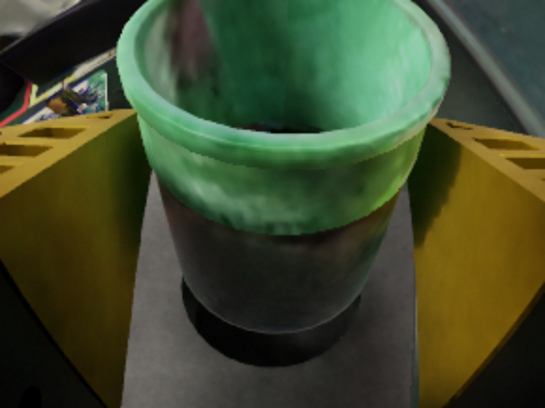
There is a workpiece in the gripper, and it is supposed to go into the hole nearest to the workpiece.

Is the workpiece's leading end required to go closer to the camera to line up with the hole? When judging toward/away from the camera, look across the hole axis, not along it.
Yes
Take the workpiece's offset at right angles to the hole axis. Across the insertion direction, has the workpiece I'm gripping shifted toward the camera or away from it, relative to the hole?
It has shifted away from the camera.
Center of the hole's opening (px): (271, 279)
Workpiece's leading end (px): (275, 241)
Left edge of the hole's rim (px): (182, 272)
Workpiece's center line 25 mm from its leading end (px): (278, 190)
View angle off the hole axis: 24.6°
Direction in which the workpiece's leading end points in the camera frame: [0.01, 0.69, 0.72]
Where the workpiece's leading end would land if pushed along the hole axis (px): (274, 270)
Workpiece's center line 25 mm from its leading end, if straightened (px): (279, 191)
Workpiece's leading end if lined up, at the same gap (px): (273, 252)
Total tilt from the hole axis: 0.5°
